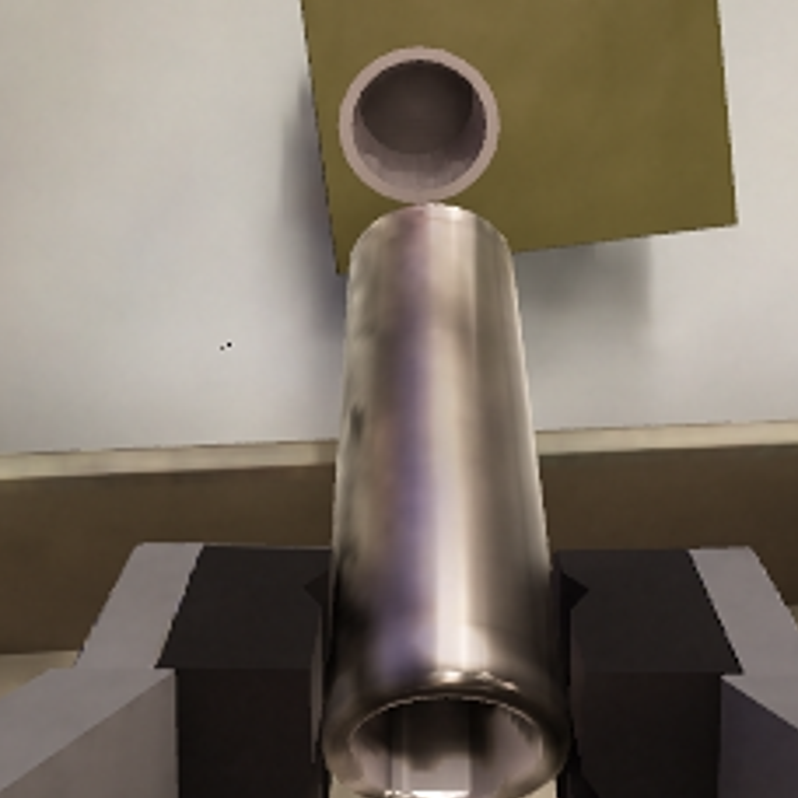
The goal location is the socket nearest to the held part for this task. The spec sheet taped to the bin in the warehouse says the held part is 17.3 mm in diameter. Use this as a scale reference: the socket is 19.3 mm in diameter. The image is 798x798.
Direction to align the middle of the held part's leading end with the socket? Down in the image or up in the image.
Up
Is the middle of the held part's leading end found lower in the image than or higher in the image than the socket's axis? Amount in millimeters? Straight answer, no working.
Lower, 7.9 mm
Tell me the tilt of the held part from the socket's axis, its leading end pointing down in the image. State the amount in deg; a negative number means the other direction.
-25
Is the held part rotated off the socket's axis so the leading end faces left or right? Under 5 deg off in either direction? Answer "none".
none
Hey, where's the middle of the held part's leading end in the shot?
(431, 263)
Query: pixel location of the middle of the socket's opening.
(419, 125)
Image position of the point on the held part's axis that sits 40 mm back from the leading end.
(440, 620)
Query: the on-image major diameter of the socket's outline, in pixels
135 px
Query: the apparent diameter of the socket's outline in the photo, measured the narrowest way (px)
131 px
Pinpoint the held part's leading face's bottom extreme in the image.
(430, 322)
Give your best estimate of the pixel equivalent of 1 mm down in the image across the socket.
6.9
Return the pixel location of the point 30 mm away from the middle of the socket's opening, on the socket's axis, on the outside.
(424, 168)
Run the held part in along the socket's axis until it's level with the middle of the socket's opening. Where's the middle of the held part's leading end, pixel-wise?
(421, 179)
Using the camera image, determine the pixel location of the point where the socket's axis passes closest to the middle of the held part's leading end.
(427, 190)
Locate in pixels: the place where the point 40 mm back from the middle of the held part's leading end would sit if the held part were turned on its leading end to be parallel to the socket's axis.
(449, 428)
